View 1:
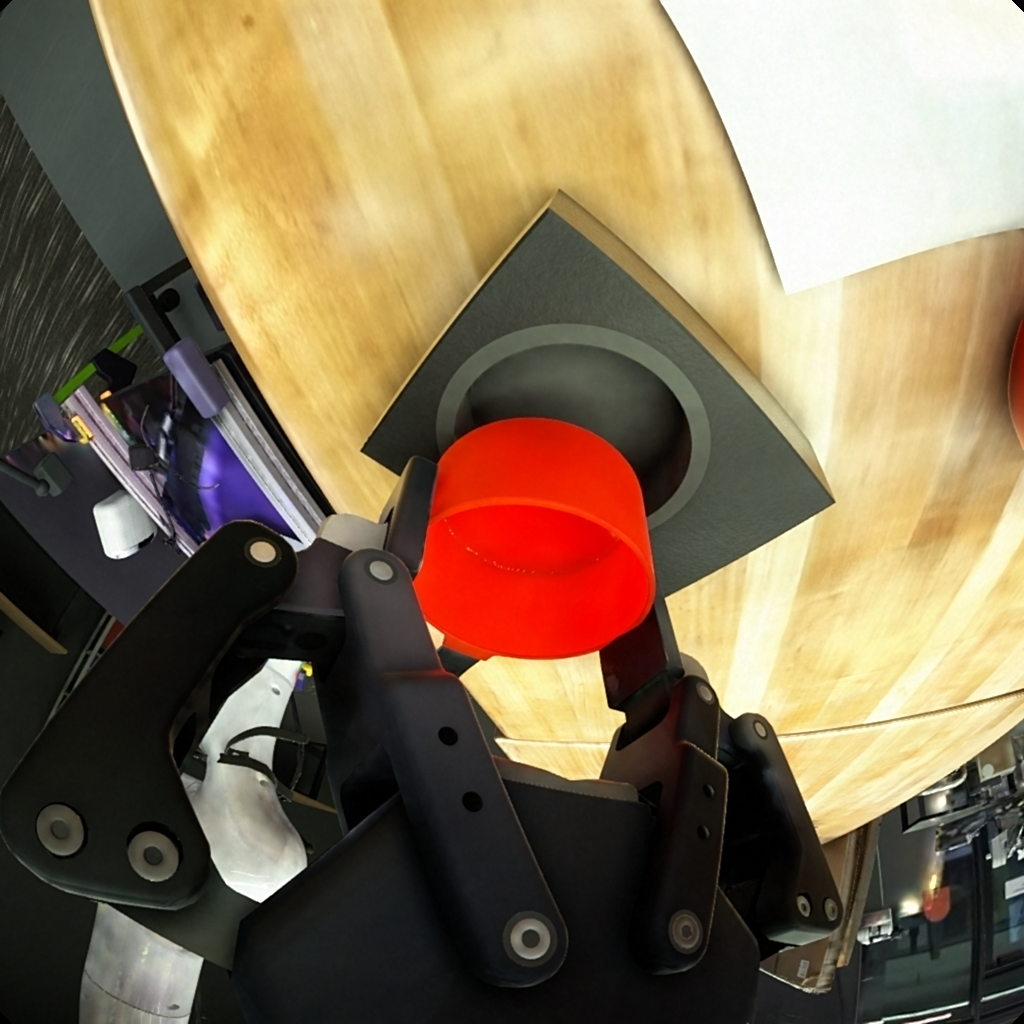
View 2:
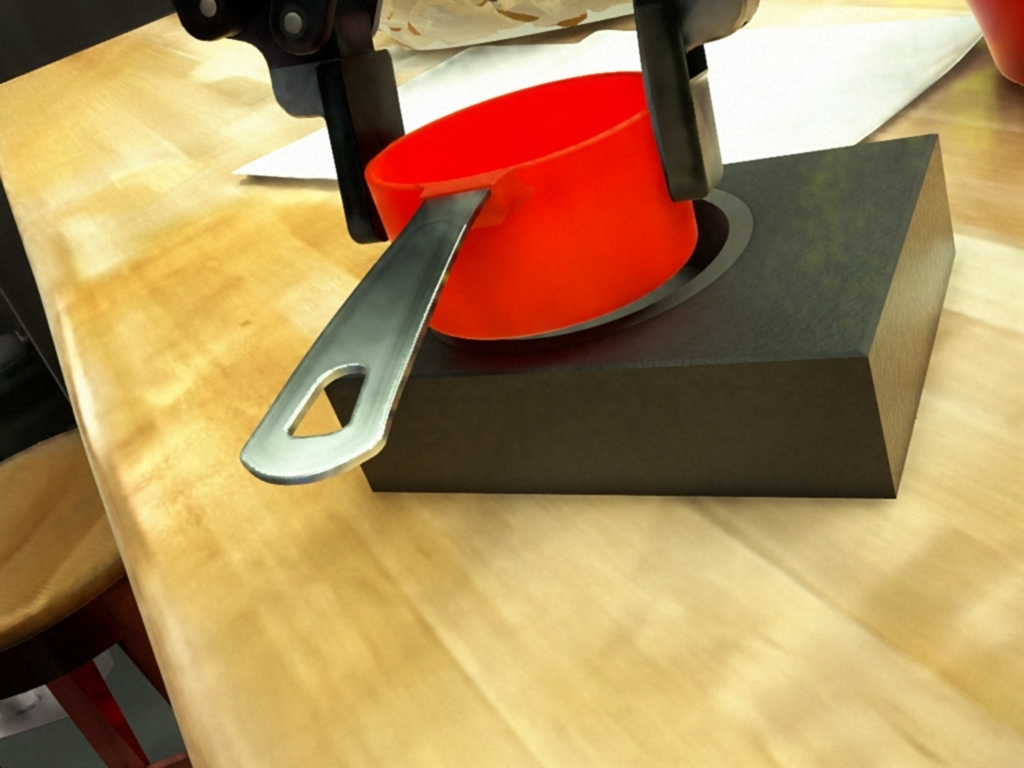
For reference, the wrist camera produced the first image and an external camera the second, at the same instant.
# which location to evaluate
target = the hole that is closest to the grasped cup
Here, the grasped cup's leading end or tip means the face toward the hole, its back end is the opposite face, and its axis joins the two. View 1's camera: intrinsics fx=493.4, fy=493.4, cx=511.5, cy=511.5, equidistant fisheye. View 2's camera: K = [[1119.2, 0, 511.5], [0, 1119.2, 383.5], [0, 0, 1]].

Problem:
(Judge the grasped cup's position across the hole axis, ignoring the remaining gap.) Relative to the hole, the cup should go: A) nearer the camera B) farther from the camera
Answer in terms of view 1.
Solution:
A
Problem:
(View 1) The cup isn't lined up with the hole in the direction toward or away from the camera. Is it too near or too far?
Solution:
Too far
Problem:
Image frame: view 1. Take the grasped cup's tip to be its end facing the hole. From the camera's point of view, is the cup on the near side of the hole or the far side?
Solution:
The far side.
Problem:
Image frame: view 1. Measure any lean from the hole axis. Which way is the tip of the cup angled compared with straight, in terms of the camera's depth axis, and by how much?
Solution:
Away from the camera, 2°
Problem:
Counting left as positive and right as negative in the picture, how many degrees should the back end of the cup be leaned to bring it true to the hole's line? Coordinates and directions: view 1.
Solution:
3°
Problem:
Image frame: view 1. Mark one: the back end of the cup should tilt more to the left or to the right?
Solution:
left
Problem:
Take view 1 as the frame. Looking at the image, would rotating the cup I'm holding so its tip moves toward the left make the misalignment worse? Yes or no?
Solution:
Yes
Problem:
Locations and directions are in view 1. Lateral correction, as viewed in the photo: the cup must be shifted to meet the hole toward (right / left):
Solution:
Right
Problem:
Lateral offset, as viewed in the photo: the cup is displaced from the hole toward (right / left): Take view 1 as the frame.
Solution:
Left
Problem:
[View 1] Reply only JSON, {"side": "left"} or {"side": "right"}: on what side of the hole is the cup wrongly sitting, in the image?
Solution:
{"side": "left"}
